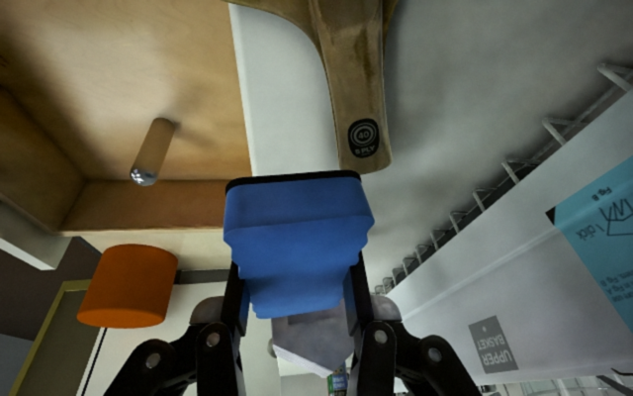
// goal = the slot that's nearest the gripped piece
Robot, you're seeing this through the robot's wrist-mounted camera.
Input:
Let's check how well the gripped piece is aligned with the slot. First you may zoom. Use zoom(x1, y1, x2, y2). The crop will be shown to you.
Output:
zoom(190, 190, 390, 390)
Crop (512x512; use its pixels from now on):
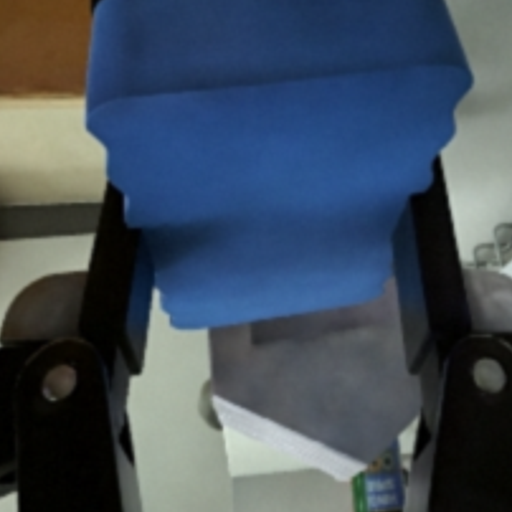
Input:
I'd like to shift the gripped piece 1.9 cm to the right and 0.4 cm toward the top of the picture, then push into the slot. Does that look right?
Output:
Yes. It's already straight, so go ahead.
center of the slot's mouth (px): (337, 291)
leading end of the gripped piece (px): (275, 274)
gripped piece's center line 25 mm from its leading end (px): (276, 237)
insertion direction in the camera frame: [-0.08, 0.60, 0.80]
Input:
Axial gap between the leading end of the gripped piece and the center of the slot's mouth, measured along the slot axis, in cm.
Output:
Unclear at this size: roughly 1.8 to 4.1 cm. A closer look would settle it.
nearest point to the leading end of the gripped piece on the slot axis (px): (348, 259)
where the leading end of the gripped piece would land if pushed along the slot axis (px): (273, 305)
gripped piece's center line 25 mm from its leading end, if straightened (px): (278, 241)
